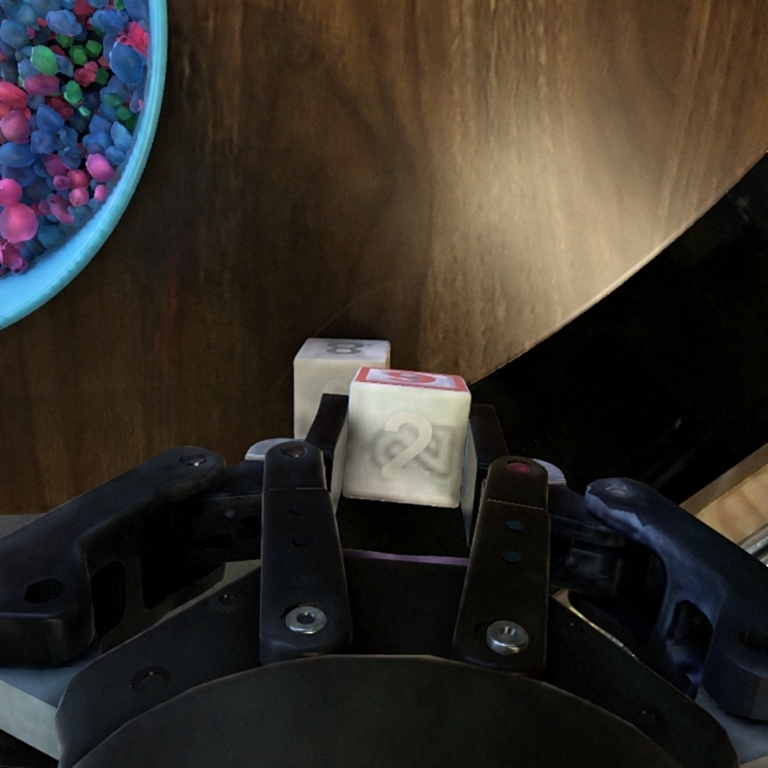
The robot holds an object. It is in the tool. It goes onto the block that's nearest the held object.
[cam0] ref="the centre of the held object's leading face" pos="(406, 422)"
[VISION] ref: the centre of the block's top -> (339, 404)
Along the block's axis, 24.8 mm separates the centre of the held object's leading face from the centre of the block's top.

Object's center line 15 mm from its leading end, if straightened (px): (405, 440)
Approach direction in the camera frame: [0.05, -0.28, 0.96]
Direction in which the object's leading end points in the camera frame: [0.04, -0.15, 0.99]
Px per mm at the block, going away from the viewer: 3.0
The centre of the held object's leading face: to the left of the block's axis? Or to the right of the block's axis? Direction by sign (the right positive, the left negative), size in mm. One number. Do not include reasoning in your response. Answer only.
20.8
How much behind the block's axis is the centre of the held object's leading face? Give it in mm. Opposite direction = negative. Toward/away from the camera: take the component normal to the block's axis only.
-7.1
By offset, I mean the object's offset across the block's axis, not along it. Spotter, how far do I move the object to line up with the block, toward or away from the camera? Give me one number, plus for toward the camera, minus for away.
-7.1 mm
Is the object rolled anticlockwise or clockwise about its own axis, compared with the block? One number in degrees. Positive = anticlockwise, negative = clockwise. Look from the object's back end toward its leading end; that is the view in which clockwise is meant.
-3.5
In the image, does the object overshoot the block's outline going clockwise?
Yes.
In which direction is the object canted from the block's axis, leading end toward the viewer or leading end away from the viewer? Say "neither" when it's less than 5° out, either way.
Away
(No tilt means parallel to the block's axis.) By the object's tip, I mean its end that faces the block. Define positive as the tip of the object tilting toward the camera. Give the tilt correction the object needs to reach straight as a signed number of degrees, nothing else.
7.8
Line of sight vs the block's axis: 18.8°
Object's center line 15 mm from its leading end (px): (405, 433)
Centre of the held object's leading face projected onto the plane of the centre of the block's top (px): (407, 396)
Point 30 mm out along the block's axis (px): (328, 436)
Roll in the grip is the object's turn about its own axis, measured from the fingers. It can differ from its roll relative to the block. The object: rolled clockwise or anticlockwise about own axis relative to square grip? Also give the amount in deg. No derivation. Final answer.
Clockwise, 1.0°
